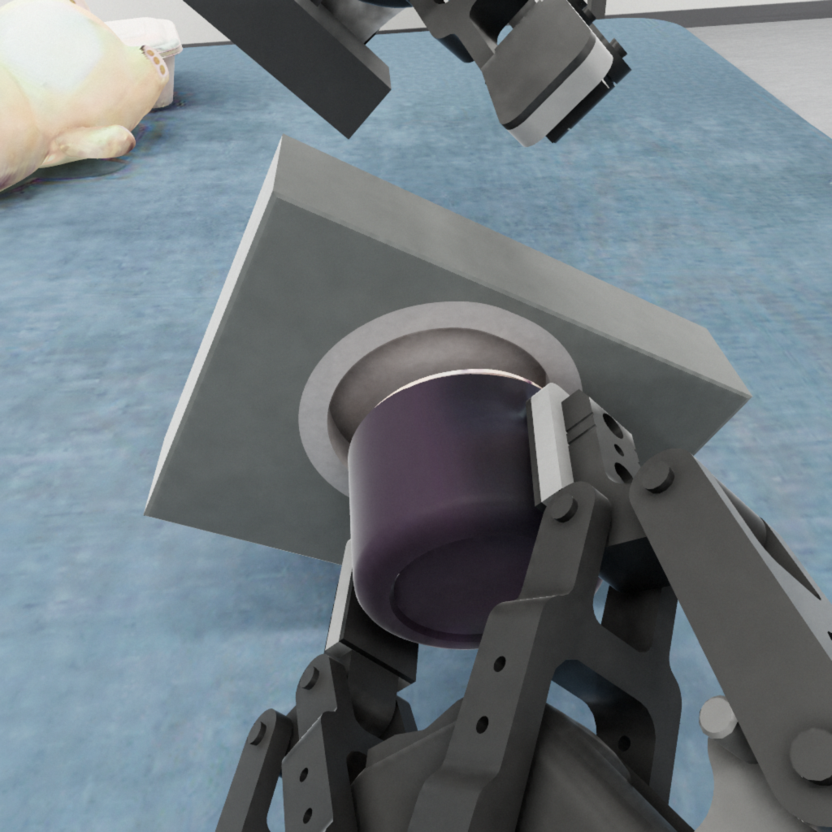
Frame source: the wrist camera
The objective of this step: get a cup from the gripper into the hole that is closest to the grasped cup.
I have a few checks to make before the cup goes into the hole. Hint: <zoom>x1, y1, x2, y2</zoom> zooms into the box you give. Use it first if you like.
<zoom>260, 270, 660, 670</zoom>
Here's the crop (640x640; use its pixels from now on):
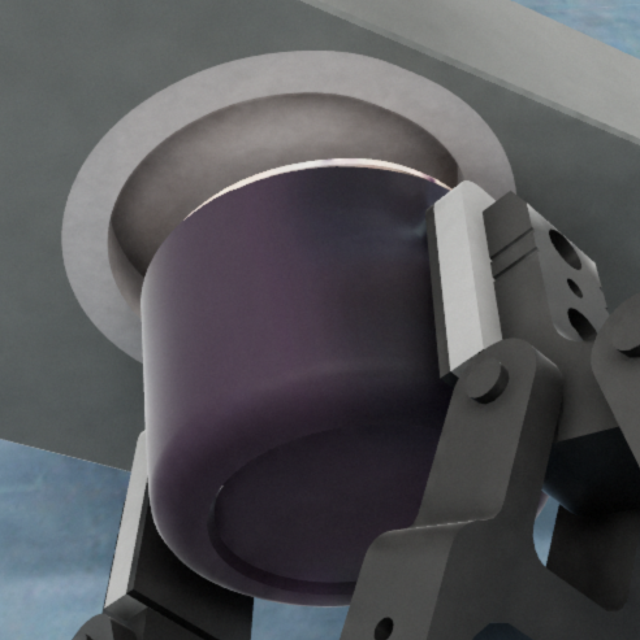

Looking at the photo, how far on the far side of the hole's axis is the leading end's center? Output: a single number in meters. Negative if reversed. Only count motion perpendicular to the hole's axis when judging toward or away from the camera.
0.003

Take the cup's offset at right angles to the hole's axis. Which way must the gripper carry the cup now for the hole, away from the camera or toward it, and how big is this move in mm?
Toward the camera, 3 mm.

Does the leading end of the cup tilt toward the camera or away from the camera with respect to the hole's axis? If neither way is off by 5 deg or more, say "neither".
neither

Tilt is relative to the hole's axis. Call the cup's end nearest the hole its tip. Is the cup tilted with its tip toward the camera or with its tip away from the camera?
It's tilted 3° with its tip toward the camera.

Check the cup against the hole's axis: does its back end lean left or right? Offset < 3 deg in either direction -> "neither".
neither
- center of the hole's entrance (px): (291, 243)
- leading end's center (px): (323, 289)
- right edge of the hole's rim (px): (472, 213)
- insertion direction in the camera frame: [-0.08, -0.65, 0.76]
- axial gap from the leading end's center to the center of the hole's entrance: 0.009 m
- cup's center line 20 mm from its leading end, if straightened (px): (340, 380)
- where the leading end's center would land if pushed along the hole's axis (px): (317, 252)
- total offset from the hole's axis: 0.005 m
